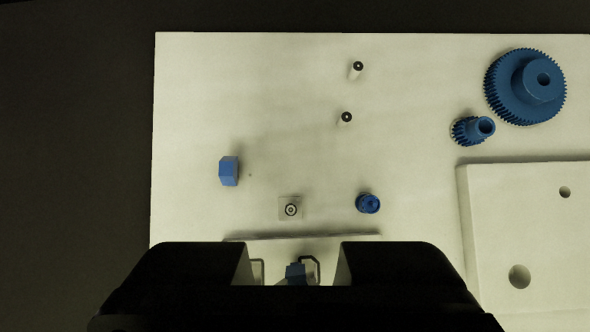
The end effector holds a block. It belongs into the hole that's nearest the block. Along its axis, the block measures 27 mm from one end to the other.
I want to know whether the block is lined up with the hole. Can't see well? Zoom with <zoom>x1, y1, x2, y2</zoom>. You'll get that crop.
<zoom>240, 220, 340, 320</zoom>
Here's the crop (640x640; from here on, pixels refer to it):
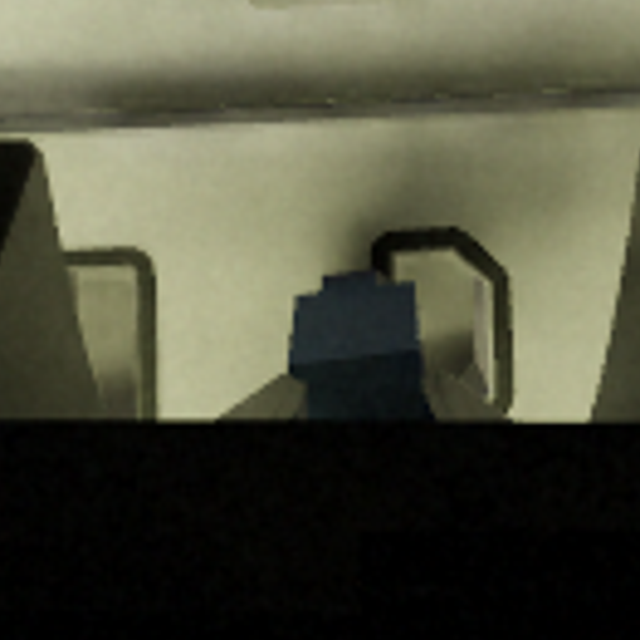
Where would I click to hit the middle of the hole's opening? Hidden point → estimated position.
[442, 342]
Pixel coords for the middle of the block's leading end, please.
[367, 347]
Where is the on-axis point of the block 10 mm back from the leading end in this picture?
[367, 389]
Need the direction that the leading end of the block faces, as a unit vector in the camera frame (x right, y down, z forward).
[0.01, 0.01, 1.00]
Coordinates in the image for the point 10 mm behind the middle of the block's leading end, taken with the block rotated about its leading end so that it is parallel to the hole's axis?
[374, 379]
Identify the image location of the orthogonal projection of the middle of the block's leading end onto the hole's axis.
[446, 352]
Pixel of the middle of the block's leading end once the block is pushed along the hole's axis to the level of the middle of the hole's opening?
[365, 338]
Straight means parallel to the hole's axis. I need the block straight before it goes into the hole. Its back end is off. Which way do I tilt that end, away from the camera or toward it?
Toward the camera.
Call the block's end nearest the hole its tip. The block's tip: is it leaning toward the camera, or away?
toward
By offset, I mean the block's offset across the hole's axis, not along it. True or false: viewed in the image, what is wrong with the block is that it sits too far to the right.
False
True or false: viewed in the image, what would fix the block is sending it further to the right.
True
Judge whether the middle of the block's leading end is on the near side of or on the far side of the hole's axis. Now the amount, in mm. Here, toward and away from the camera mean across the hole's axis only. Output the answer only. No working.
3.0 mm to the near side
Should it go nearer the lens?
No
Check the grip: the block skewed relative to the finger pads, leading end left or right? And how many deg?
0°
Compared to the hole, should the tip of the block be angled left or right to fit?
Left.
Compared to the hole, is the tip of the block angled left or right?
Right.
